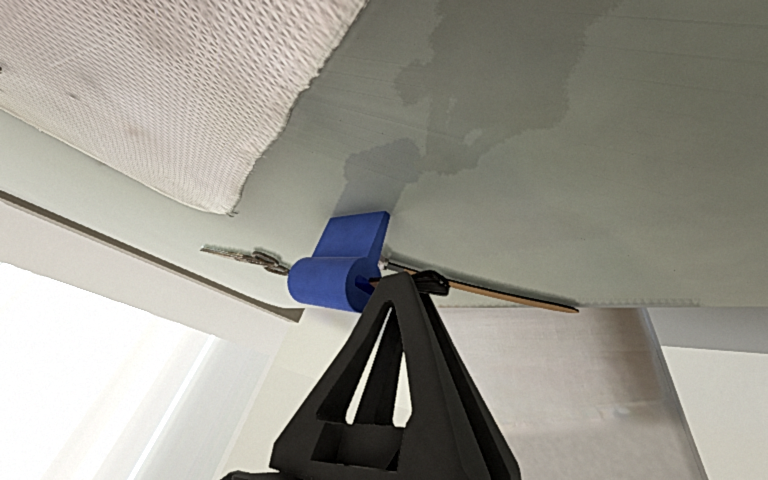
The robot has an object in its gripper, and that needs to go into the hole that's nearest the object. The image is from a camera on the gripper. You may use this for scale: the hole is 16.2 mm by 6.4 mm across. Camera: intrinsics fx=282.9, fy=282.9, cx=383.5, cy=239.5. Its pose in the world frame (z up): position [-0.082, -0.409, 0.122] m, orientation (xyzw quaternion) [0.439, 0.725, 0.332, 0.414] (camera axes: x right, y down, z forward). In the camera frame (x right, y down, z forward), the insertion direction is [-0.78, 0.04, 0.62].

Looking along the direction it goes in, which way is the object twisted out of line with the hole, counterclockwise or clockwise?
It's twisted 8° clockwise out of line.
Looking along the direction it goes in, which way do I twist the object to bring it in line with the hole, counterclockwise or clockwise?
Twist it 8° counterclockwise.
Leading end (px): (374, 285)
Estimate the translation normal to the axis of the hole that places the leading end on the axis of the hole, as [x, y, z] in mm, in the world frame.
[-2.7, -3.4, 2.1]
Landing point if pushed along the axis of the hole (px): (371, 285)
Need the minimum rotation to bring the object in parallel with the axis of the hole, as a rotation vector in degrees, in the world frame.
[3, 4, -1]
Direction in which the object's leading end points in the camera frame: [-0.79, 0.12, 0.60]
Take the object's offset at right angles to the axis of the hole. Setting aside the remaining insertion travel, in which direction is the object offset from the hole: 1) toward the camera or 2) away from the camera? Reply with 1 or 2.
2
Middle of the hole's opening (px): (365, 285)
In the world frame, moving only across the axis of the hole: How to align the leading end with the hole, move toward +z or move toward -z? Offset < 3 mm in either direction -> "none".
none
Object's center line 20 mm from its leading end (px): (406, 284)
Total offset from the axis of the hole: 5 mm
